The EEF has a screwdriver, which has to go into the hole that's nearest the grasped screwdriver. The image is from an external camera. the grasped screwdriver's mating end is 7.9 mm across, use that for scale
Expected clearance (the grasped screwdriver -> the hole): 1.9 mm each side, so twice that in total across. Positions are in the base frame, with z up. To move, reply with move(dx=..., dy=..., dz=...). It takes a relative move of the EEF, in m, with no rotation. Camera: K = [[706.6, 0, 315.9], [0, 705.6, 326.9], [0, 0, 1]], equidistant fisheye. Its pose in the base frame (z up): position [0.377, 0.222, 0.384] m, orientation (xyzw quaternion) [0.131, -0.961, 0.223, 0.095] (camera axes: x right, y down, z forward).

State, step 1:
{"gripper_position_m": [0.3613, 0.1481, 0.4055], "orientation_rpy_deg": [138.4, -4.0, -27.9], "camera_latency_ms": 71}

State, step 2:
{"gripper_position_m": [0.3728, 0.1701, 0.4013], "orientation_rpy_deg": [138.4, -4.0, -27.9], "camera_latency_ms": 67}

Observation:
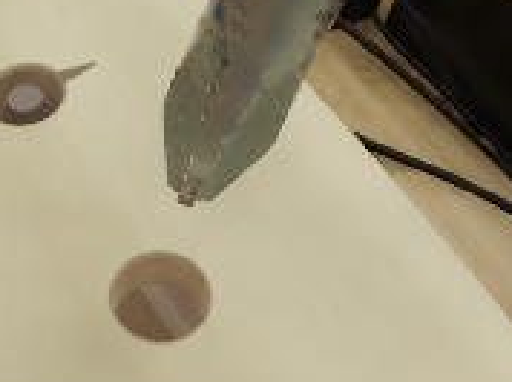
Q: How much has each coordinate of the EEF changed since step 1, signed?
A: [0.0115, 0.0220, -0.0042]
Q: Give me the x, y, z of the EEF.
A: [0.3728, 0.1701, 0.4013]
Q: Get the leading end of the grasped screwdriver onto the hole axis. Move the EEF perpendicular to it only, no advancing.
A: move(dx=0.0011, dy=0.0035, dz=0.0000)
